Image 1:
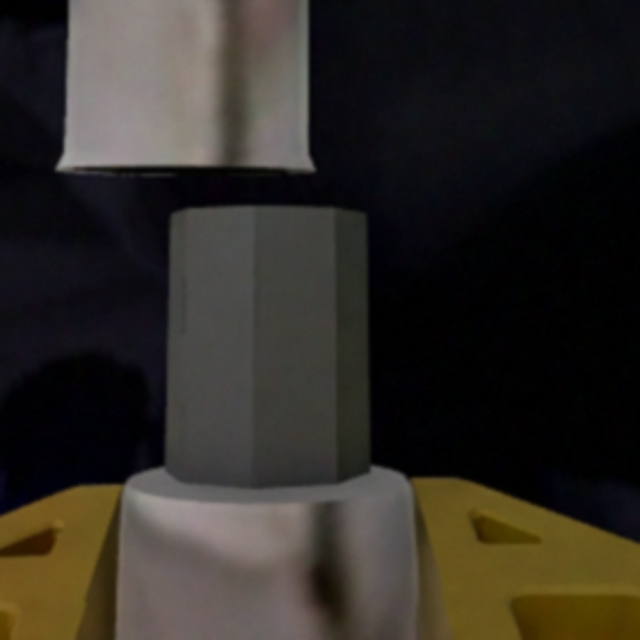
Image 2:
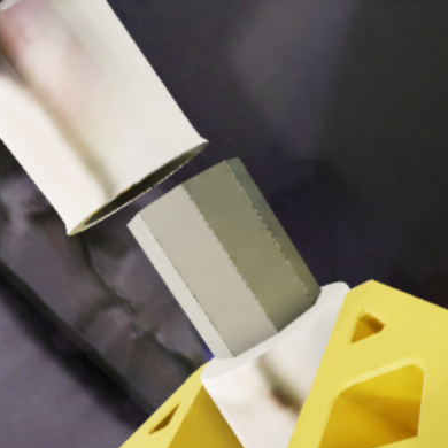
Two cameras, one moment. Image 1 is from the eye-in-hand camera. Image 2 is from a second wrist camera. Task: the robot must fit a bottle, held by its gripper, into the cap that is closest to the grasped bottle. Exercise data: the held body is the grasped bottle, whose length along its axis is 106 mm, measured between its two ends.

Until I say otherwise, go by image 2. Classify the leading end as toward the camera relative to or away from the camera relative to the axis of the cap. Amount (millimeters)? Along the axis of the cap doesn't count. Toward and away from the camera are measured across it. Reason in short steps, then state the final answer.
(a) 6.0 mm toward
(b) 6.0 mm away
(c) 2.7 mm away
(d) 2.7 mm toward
Image 2: leading end at (183, 190), cap at (140, 188)
Image 1: leading end at (267, 212), cap at (187, 171)
Let g be the gap along the axis, d the offset away from image 2's camera, and s the offset to the right in image 2
s ≈ 4.5 mm
In image 2 it looks 3.2 mm out along the axis: 1.0 g + 0.08 d = 3.2
In image 1 it looks 7.1 mm across the axis (right is positive): -0.56 d + 0.83 s = 7.1
Solving: g = 3.7 mm, d = -6.0 mm
Answer: a

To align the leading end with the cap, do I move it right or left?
left

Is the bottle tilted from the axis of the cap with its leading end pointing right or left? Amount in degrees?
right, 3°

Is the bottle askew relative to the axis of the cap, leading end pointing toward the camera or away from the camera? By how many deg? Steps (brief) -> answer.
If it were straight, the bottle would be seen about 88° from end-on
It's seen about 84° from end-on
Its rear end leans 88 - 84 = 4° toward the camera, so its leading end points away from the camera
Answer: away, 4°
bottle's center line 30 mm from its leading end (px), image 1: (269, 575)
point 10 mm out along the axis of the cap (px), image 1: (186, 282)
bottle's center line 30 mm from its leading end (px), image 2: (301, 372)
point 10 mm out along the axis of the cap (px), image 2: (183, 245)
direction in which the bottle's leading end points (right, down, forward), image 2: [-0.53, -0.84, -0.13]
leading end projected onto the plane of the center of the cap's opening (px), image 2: (166, 166)
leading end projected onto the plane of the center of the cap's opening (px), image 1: (267, 170)
